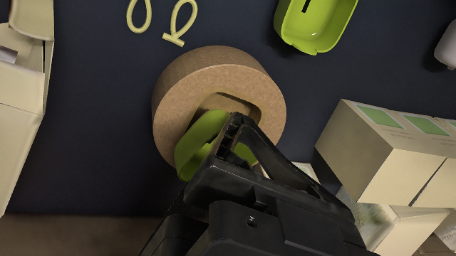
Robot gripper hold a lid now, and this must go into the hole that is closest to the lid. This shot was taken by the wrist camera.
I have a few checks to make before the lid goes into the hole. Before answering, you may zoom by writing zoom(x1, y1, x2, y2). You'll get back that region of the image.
zoom(120, 30, 290, 200)
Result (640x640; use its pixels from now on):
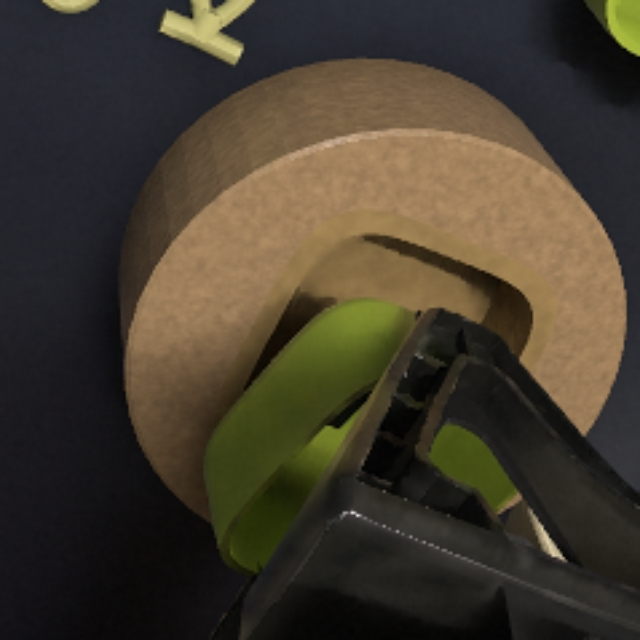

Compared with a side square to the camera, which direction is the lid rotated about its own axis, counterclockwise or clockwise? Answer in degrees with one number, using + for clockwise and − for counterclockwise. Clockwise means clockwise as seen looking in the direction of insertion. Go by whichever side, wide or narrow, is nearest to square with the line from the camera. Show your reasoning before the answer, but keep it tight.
Across its leading end, its midline runs from [273, 479] to [427, 315]
Square to the camera, that would run from [232, 449] to [461, 352]
So it's rolled about 34° counterclockwise
=> -34

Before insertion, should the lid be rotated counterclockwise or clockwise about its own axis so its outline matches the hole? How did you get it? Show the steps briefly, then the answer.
Across its leading end, its midline runs from [273, 479] to [427, 315]
Matched to the hole, that would run from [291, 483] to [410, 308]
So it's rolled about 10° clockwise
=> counterclockwise

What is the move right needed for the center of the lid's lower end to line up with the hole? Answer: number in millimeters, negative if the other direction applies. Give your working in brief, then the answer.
Leading end at [347, 400], hole at [386, 369]
Gap along the axis ≈ 13.0 mm
Pushed straight in, it lands at [333, 357]
Its miss has a component of 45.5 px left
Scale that way ≈ 5.78 px/mm
Offset = 45.5 / 5.78 = 7.9 mm
=> 7.9

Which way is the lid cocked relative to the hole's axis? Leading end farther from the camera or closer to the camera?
closer

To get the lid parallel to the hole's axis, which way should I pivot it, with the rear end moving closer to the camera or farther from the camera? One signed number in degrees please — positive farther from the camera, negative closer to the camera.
-11

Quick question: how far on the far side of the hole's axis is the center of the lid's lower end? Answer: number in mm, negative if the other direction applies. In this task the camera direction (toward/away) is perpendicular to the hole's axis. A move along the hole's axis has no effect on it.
-6.2

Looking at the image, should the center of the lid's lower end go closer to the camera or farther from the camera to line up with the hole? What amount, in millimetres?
farther, 6.2 mm

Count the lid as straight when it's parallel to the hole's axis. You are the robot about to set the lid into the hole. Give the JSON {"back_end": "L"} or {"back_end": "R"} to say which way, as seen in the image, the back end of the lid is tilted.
{"back_end": "R"}
